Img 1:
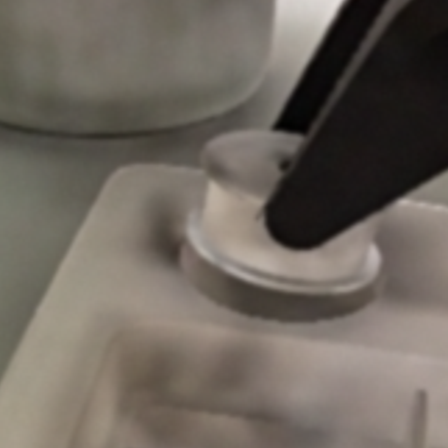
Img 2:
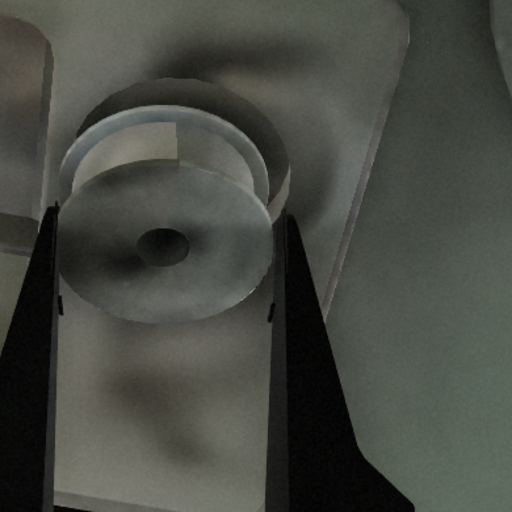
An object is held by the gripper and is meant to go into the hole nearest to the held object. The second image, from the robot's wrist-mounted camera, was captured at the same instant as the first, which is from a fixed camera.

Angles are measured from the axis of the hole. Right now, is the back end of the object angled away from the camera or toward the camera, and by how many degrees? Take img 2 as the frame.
Away from the camera, 5.9 degrees
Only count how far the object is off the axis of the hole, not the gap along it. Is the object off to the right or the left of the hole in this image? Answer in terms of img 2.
The left
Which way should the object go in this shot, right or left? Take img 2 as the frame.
It should go right.
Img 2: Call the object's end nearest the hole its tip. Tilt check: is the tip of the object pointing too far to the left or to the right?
left
